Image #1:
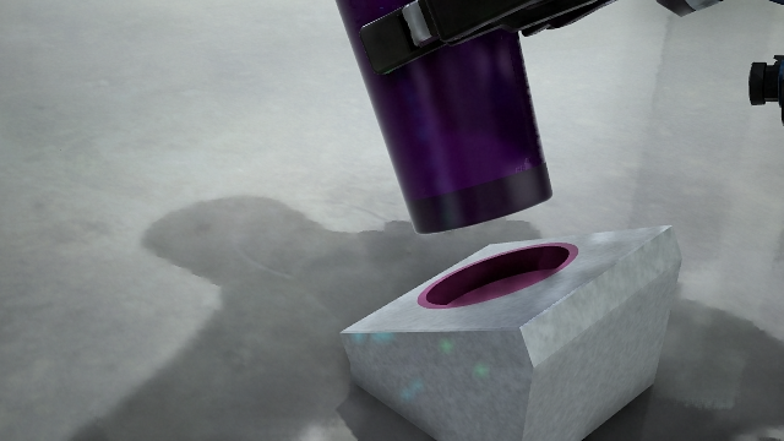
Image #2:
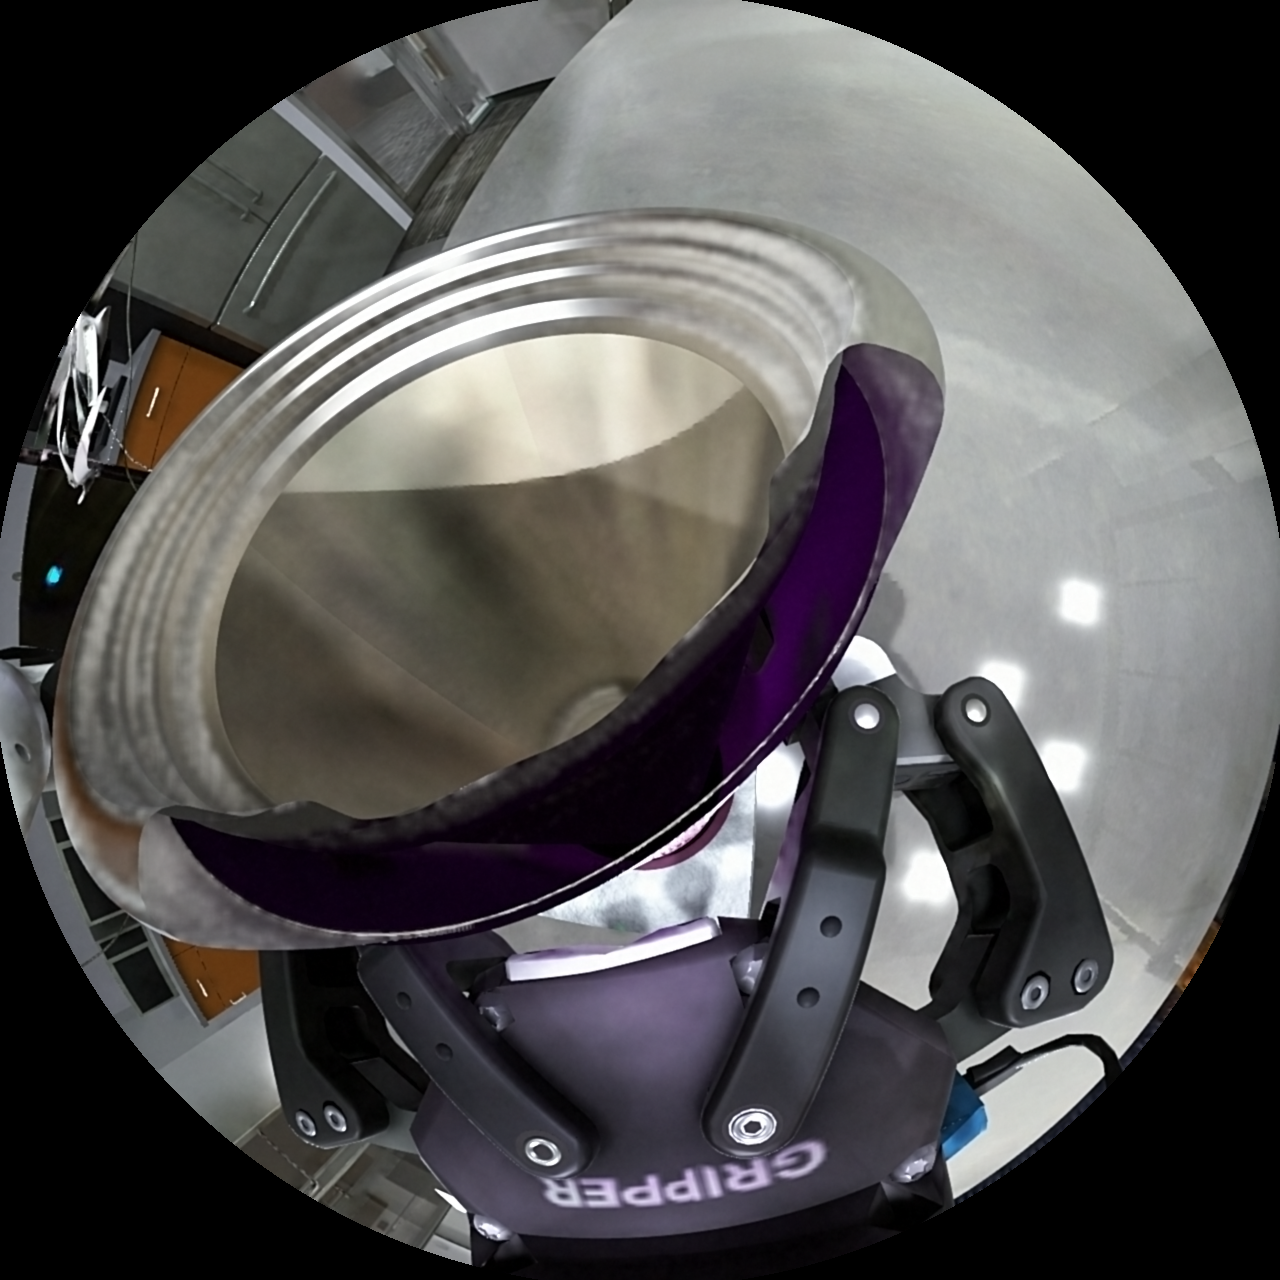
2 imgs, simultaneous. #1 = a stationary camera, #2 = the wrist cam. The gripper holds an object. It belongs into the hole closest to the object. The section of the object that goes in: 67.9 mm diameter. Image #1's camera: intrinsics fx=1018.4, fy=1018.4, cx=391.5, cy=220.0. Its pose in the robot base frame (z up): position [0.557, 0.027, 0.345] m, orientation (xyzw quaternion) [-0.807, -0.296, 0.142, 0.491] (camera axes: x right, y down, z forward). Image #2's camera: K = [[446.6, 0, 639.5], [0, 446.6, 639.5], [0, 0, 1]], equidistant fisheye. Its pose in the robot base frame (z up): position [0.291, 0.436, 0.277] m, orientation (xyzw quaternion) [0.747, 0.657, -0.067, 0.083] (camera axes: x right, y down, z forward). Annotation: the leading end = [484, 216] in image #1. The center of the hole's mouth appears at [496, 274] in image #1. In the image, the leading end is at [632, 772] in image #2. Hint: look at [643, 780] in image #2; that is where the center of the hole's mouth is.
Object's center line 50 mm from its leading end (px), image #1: [455, 112]
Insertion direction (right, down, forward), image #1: [0.33, 0.93, 0.16]
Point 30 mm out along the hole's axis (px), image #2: [624, 766]
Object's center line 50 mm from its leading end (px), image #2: [605, 734]
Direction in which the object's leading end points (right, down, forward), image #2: [0.13, 0.48, 0.87]
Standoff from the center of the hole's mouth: 28.4 mm
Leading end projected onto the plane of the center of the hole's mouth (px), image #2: [649, 783]
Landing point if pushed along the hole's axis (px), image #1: [503, 271]

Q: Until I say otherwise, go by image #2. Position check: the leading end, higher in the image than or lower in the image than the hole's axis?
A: Lower

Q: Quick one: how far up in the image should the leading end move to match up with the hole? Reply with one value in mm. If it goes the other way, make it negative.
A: 1.9

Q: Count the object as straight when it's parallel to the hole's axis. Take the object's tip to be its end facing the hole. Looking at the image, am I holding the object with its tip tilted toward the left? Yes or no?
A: Yes

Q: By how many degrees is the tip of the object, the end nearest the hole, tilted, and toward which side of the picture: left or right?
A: 7° to the left

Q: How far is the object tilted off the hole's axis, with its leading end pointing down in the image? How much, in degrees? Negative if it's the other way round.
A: 1

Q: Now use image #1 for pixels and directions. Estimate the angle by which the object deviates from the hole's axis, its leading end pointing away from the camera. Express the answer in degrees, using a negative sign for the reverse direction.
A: -6
